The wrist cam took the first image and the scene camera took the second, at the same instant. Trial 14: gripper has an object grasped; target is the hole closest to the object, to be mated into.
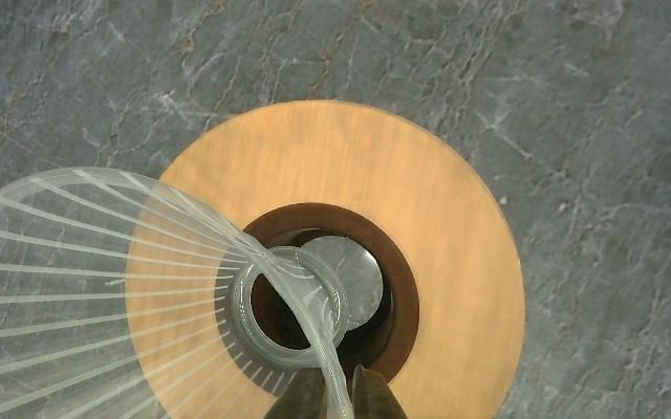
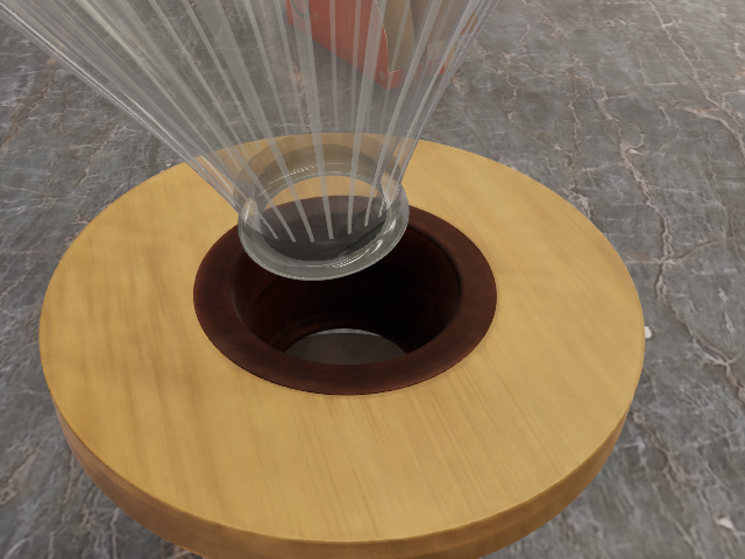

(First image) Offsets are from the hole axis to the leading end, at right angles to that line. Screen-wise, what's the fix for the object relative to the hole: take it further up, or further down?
Take it further down on the screen.
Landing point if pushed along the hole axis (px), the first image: [304, 292]

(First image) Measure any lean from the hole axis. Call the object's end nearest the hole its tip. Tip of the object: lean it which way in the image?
Left

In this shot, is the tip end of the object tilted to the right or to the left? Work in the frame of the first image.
It's tilted to the right.
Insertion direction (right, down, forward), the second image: [-0.03, 0.76, 0.65]
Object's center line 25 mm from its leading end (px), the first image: [249, 334]

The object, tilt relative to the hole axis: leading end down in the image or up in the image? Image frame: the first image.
Up

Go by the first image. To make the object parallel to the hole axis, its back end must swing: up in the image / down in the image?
Up
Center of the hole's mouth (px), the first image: [313, 307]
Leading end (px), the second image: [324, 220]
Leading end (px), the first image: [292, 304]
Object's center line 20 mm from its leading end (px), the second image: [308, 139]
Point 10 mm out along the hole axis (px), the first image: [305, 316]
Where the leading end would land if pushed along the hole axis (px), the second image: [324, 272]
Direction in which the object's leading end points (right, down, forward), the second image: [0.10, 0.67, 0.73]
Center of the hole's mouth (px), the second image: [345, 280]

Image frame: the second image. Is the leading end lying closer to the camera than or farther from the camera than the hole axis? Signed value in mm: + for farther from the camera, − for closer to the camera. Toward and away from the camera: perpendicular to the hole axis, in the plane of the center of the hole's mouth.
2.5

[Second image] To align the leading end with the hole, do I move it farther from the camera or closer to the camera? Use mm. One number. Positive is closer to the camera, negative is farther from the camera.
2.5
